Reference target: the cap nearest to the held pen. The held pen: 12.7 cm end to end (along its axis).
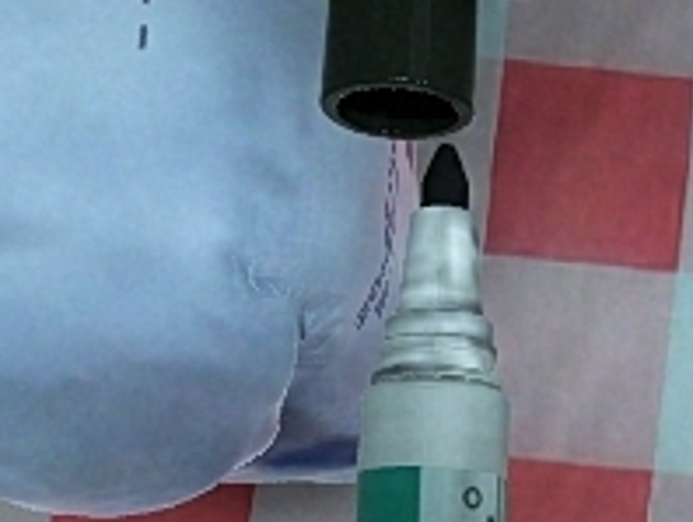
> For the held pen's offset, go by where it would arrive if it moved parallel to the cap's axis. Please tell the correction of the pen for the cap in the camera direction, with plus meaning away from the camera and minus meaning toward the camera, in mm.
-2.0 mm
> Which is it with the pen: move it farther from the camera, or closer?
Move it closer to the camera, 2.0 mm.
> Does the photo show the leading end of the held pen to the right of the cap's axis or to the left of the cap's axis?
Right
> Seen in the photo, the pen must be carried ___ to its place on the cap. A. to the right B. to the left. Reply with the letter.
B
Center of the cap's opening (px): [397, 112]
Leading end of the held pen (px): [447, 145]
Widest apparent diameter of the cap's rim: 122 px
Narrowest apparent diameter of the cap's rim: 45 px
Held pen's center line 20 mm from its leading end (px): [438, 332]
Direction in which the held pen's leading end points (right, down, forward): [0.04, -1.00, 0.04]
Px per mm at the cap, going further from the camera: 3.5
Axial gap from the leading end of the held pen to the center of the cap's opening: 2.5 mm
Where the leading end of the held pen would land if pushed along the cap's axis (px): [448, 122]
